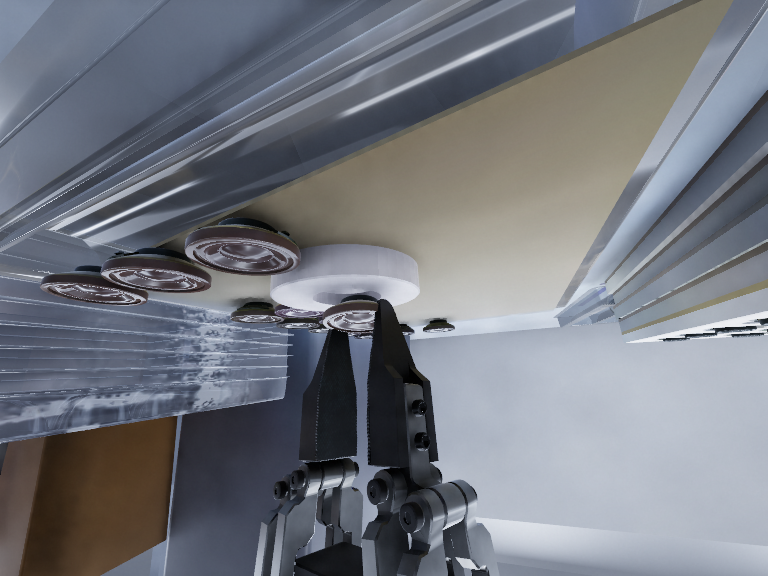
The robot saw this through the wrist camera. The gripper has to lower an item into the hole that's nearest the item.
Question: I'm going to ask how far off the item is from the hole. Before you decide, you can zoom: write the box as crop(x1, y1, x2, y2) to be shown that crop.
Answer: crop(310, 200, 490, 380)
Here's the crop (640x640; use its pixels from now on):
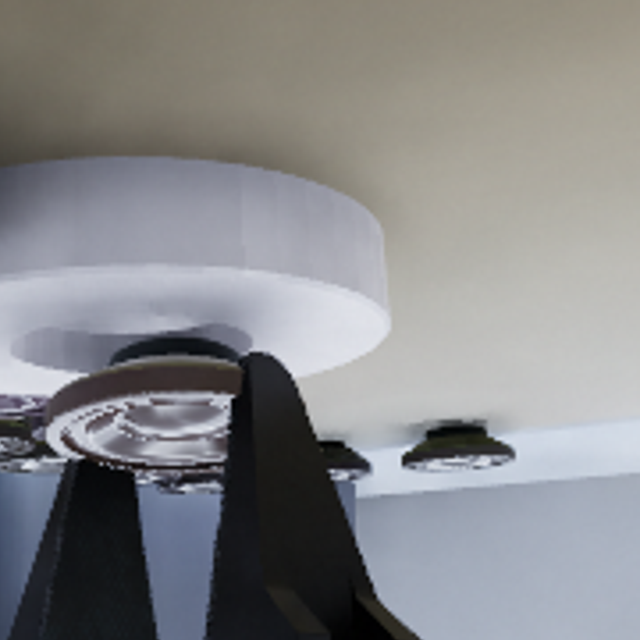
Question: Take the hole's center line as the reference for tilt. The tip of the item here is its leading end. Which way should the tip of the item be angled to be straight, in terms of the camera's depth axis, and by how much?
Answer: Toward the camera, 9°
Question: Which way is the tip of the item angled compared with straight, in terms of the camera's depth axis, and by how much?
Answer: Away from the camera, 9°
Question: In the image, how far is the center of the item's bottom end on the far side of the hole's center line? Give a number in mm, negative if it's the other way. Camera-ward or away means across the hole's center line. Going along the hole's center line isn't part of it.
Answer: -5.8
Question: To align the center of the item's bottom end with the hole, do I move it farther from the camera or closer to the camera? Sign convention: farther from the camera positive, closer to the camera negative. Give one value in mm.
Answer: 5.8
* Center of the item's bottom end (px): [176, 361]
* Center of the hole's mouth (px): [132, 348]
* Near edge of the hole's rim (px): [129, 316]
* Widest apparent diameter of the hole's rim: 244 px
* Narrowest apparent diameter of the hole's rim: 57 px
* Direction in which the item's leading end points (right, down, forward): [-0.04, -0.91, 0.42]
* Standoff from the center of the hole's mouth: 3.2 mm
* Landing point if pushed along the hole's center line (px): [175, 337]
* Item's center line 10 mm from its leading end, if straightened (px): [178, 437]
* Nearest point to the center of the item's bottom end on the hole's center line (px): [133, 371]
